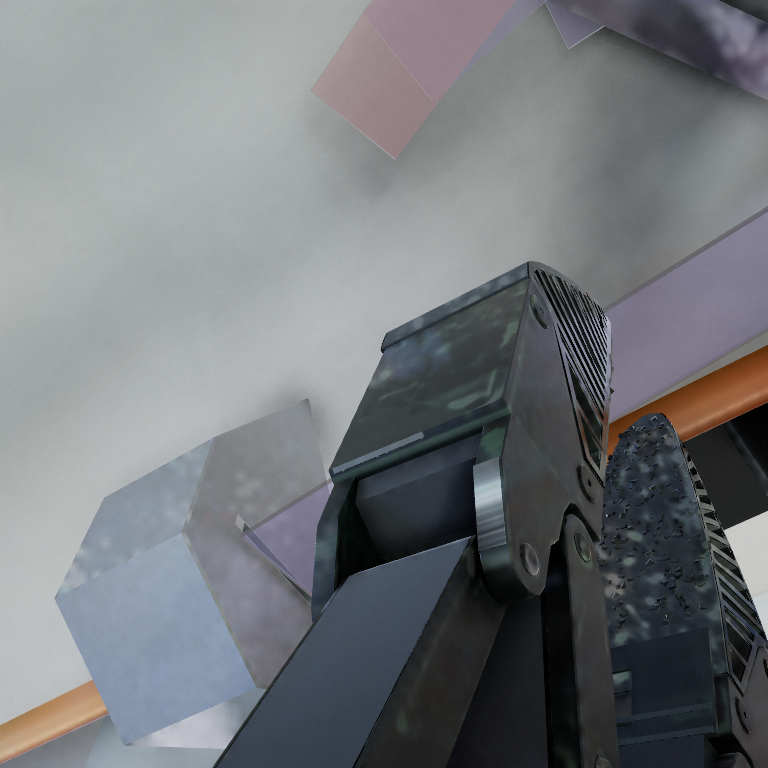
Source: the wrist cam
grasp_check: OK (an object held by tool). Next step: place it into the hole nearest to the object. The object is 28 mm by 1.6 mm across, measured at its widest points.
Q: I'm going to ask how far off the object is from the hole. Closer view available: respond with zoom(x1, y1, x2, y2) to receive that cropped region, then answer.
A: zoom(190, 490, 370, 670)
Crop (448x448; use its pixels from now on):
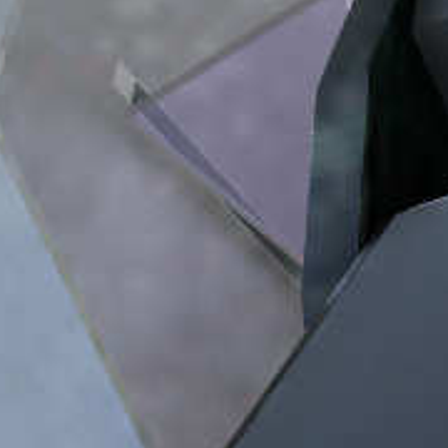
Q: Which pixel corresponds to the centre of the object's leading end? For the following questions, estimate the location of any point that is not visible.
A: [219, 192]
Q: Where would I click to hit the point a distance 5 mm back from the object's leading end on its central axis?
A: [260, 167]
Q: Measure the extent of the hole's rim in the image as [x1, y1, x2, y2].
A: [130, 80, 309, 292]
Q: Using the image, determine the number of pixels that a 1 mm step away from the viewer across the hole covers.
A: 4.9
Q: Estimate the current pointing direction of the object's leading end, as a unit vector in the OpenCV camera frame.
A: [-0.82, 0.53, 0.20]
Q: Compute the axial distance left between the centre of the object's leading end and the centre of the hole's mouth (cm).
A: 0.18 cm
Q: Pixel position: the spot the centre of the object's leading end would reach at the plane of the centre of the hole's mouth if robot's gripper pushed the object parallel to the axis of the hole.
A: [204, 199]
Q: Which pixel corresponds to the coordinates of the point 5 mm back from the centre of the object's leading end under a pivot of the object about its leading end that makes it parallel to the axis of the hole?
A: [261, 171]
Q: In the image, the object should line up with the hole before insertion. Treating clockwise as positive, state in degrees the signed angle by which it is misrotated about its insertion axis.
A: -8.7°
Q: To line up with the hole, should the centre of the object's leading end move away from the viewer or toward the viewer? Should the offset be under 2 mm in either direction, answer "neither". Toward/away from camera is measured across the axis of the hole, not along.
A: Away
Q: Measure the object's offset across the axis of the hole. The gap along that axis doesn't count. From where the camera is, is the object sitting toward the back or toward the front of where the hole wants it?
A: front
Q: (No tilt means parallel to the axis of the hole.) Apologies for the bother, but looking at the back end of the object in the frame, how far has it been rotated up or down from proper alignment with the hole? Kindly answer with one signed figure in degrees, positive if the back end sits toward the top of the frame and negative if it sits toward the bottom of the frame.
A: +5.0°
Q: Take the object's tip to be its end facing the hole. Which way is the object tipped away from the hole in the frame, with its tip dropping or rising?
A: dropping
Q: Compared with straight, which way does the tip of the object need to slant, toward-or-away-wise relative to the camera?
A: Away from the camera
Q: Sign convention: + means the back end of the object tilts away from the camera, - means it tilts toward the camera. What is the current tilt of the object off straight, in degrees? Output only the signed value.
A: +3.5
